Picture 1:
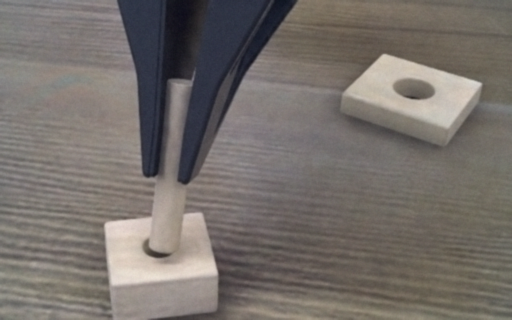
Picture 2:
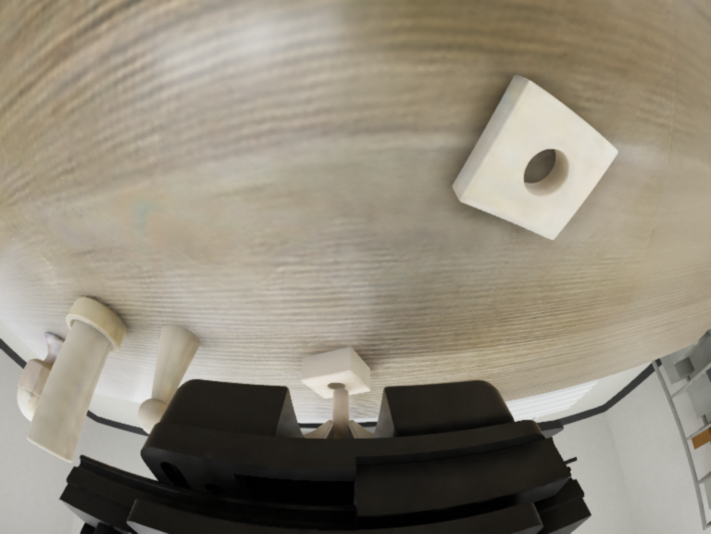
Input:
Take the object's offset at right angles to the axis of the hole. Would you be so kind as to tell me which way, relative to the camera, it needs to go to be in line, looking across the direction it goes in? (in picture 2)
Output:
Toward the camera
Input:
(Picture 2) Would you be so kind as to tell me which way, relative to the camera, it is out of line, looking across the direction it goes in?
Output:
Away from the camera
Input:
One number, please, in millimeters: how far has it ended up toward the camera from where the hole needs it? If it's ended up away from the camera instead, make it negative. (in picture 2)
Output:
-3.4 mm
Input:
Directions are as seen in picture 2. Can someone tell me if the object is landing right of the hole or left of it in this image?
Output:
It's landing right of it.
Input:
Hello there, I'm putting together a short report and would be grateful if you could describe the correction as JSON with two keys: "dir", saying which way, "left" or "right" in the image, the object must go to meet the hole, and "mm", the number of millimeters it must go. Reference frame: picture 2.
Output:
{"dir": "left", "mm": 2.5}
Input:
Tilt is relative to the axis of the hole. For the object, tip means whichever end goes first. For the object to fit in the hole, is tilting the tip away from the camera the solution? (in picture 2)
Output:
No
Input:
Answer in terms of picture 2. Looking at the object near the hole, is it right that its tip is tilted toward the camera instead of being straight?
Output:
No
